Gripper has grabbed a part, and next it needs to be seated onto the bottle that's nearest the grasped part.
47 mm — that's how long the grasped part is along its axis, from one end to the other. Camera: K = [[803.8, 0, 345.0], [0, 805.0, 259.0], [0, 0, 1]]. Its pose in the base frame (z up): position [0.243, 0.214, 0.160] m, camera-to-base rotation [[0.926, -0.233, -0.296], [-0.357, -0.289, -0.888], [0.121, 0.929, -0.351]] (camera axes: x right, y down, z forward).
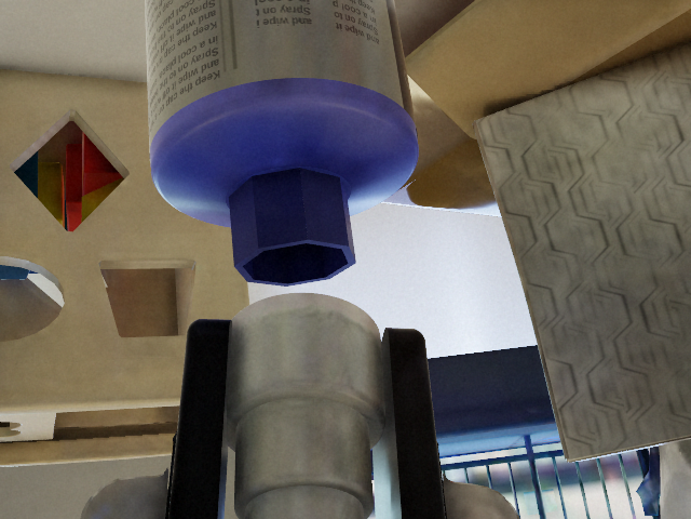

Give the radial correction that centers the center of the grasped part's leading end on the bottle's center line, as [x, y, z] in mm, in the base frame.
[0.4, 0.2, 0.0]
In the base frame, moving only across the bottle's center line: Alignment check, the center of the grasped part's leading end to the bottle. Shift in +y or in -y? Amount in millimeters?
0 mm
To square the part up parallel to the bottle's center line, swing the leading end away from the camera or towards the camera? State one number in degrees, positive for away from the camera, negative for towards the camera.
-21
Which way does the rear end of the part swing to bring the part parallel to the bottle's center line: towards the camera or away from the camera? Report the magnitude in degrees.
21° away
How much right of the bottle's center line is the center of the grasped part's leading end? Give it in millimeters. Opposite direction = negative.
0
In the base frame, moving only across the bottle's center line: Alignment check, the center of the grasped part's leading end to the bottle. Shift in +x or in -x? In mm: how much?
0 mm
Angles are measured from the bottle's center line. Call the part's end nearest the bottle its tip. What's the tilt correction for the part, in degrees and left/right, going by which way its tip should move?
5° left
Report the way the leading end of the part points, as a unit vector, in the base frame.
[-0.05, -0.36, -0.93]
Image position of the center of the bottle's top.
(296,265)
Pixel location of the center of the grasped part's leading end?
(302,341)
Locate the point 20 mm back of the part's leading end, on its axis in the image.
(302,444)
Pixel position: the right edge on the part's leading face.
(380,337)
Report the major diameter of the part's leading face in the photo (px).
156
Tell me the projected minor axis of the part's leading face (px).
93
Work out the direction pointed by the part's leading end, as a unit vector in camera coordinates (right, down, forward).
[-0.03, -0.75, 0.66]
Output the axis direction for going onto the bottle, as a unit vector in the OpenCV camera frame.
[-0.12, -0.93, 0.35]
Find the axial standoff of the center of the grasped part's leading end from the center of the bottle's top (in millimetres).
14
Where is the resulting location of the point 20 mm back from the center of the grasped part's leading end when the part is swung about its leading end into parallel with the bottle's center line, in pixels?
(314,457)
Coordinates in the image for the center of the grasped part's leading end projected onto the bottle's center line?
(304,340)
